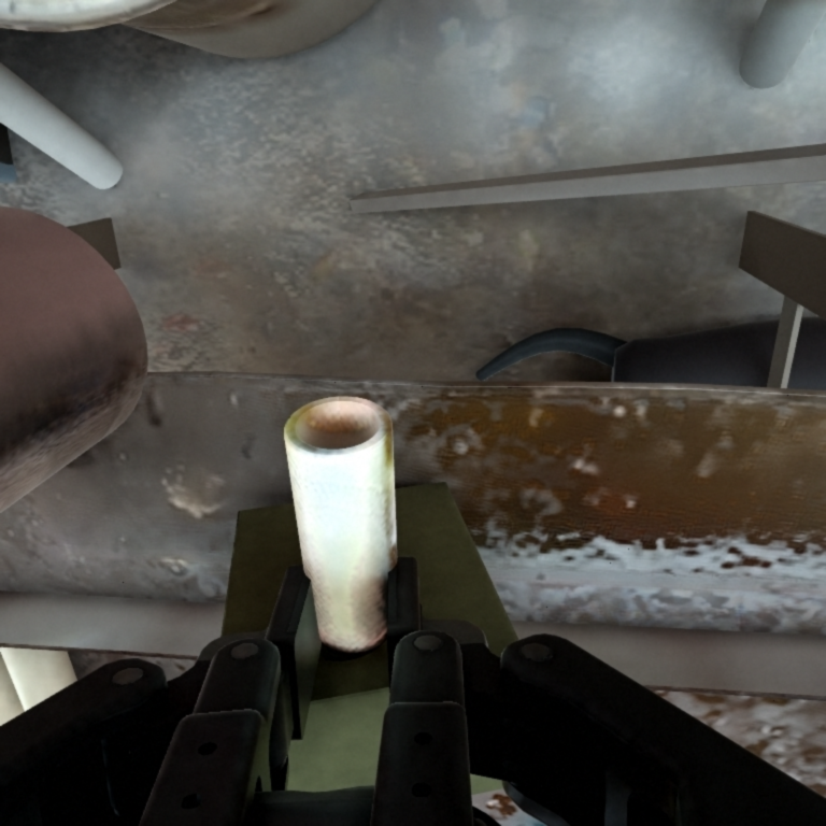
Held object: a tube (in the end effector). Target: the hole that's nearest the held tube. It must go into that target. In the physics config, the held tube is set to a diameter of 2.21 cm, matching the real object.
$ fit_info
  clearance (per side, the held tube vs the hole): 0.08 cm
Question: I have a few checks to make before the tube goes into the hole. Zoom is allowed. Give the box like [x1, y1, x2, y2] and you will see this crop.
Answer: [80, 280, 560, 760]
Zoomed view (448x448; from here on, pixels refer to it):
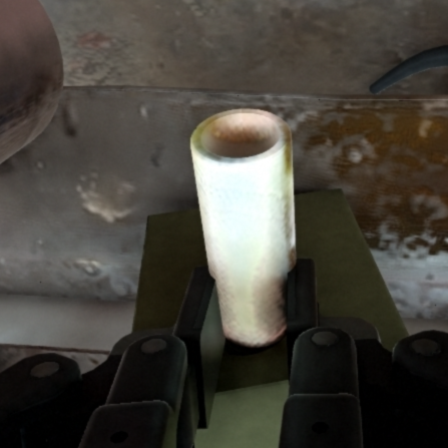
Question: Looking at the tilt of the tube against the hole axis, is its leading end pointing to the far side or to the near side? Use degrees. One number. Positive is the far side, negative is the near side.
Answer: +11
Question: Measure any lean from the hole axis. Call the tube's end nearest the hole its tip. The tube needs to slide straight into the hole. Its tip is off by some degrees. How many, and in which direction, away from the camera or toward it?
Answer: 11 degrees, away from the camera.
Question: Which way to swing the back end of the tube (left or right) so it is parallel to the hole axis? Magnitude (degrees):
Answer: Left, 1°
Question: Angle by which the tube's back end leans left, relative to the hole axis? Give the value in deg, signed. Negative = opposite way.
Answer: -1
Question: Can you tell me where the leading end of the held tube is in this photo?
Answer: (257, 313)
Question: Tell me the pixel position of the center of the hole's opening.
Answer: (247, 323)
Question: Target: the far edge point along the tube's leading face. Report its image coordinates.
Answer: (253, 283)
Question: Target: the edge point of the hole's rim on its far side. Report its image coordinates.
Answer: (244, 296)
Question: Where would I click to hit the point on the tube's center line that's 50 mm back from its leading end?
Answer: (244, 168)
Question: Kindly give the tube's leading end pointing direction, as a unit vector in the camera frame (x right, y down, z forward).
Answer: [0.01, 0.83, 0.55]
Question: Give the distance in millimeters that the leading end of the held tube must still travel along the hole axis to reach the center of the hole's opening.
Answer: 3.0 mm
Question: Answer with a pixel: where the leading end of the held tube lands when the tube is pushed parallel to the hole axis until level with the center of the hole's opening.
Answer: (258, 322)
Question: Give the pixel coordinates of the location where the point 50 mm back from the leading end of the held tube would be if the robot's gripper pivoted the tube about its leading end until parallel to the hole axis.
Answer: (237, 148)
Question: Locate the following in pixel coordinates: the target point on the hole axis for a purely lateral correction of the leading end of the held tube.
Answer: (246, 315)
